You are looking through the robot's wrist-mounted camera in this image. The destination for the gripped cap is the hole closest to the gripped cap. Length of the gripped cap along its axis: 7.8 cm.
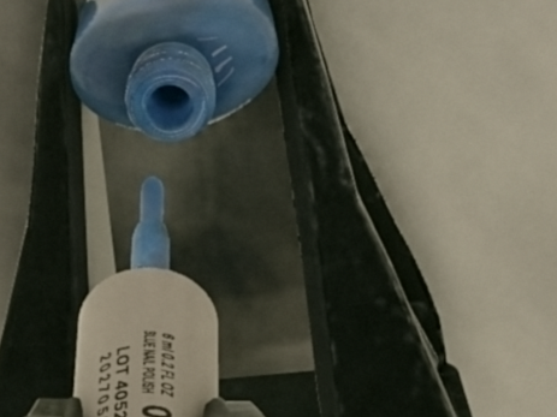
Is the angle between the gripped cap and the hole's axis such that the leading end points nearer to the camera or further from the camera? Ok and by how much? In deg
6° nearer
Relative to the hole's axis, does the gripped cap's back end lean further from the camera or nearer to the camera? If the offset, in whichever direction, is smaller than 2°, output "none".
further
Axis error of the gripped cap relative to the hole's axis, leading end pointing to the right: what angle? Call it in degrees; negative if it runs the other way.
-1
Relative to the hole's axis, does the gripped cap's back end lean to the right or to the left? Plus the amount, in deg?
1° right
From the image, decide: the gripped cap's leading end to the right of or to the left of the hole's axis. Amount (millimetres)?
1.8 mm left
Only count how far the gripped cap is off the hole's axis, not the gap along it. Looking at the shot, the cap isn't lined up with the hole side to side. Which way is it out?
Left
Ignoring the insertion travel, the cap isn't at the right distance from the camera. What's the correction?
Bring it closer to the camera.
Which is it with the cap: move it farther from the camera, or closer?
Move it closer to the camera, 9.9 mm.
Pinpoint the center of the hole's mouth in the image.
[169, 107]
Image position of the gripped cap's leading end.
[152, 180]
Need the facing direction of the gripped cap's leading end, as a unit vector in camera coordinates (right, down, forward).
[0.04, -0.56, 0.83]
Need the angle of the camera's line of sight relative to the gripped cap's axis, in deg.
30
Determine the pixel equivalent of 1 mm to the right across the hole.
7.2
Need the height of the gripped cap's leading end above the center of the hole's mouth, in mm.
3.3
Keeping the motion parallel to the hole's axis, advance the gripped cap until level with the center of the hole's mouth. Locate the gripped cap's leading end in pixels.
[153, 171]
